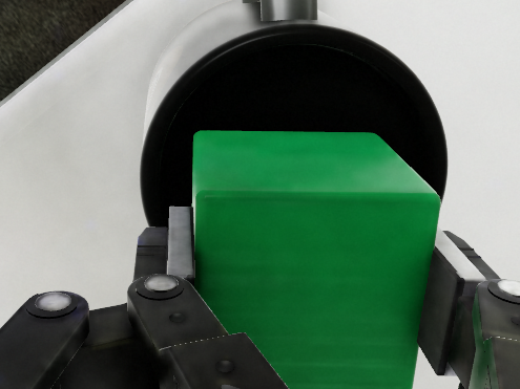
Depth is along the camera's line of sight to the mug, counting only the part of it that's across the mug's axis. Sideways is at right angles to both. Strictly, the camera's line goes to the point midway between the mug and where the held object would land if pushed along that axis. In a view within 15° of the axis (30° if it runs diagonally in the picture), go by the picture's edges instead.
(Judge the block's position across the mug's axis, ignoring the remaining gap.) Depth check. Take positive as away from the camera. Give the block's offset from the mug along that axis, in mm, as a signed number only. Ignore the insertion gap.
+6.1
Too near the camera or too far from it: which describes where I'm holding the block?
Too far from it.
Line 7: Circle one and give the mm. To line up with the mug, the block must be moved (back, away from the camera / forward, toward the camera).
Forward, toward the camera, 6.1 mm
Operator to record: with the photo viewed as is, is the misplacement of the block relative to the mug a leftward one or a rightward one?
Leftward
